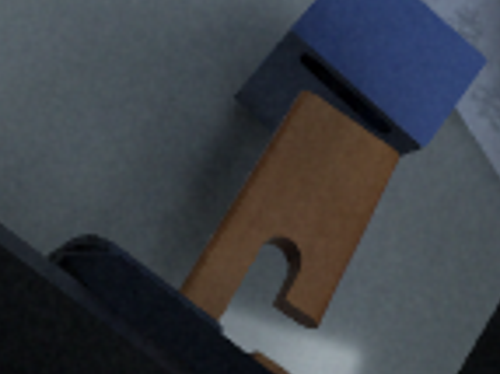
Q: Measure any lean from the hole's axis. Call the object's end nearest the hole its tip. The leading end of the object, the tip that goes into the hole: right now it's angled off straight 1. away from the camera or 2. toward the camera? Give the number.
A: 1
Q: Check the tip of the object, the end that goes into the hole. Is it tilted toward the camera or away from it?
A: Away from it
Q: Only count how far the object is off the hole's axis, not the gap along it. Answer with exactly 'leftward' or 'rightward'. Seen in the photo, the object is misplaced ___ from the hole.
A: rightward
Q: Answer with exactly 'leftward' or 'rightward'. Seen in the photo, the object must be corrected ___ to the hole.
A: leftward
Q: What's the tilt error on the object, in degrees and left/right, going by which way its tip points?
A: 8° left
